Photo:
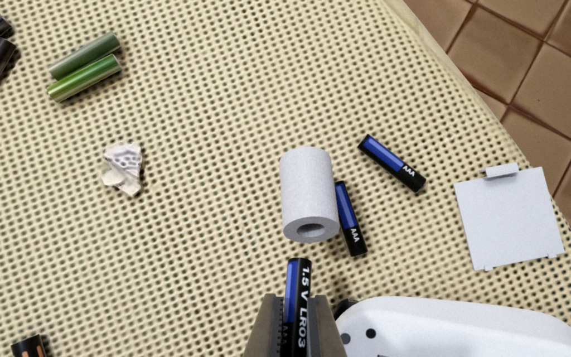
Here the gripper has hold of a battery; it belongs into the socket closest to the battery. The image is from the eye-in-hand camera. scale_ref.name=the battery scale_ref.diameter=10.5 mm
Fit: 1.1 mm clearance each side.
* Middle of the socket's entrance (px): (311, 230)
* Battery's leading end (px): (299, 260)
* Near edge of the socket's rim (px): (310, 223)
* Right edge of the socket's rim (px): (325, 229)
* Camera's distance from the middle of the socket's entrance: 19.1 cm
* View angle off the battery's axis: 71 degrees
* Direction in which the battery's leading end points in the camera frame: [0.08, -0.86, 0.50]
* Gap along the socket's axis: 10 mm
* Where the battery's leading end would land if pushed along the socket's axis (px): (298, 238)
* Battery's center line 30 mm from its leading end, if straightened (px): (304, 331)
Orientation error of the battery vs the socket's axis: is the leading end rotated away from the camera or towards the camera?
Towards
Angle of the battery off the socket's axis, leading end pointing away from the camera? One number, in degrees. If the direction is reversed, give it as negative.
-4
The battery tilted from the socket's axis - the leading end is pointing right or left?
Right
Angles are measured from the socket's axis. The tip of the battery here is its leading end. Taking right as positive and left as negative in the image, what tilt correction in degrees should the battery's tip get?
-8°
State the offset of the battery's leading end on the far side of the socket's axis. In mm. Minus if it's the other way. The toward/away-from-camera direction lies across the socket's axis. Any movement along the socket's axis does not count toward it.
+7
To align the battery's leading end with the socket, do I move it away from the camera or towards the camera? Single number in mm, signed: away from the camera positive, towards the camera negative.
-7
